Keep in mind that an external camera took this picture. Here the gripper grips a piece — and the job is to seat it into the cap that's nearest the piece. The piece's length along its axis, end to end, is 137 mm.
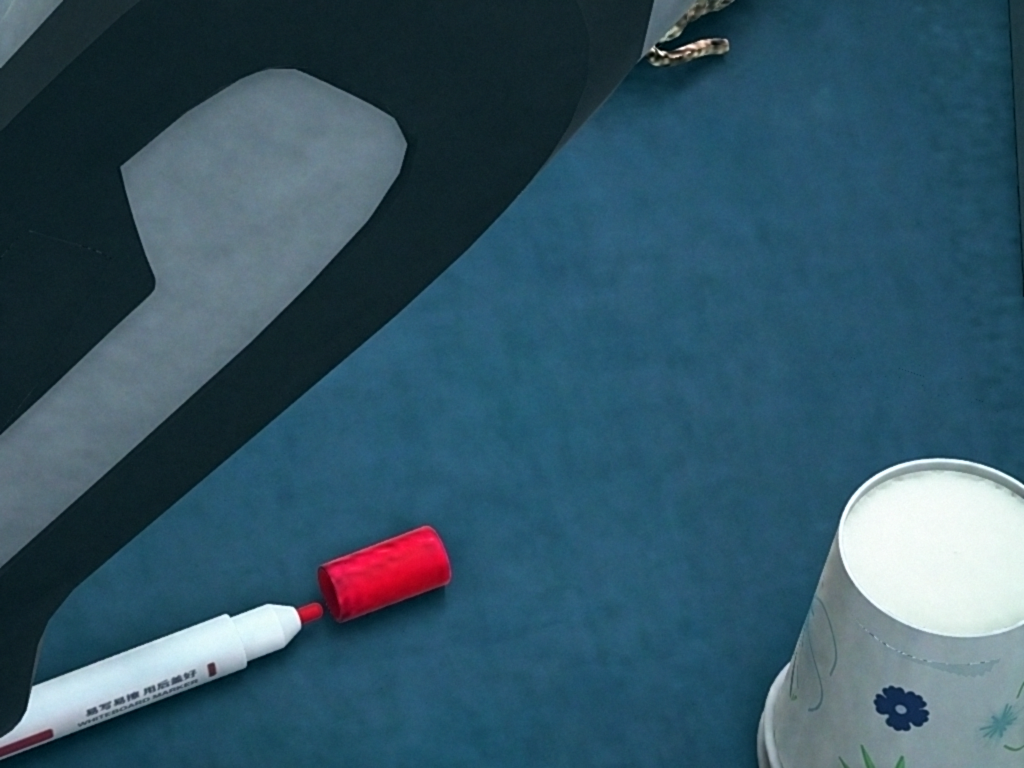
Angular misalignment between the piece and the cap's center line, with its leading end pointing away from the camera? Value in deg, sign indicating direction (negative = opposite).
+1
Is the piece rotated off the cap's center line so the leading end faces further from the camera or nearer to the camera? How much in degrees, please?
1° further
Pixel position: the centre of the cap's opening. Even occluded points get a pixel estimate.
(329, 594)
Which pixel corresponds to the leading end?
(321, 608)
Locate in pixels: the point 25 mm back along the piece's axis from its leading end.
(232, 642)
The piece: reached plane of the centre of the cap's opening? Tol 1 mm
no
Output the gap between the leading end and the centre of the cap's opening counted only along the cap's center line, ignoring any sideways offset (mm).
3
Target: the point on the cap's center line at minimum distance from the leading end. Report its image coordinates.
(318, 598)
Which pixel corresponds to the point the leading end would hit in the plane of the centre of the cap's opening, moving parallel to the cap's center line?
(332, 604)
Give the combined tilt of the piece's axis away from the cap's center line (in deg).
1
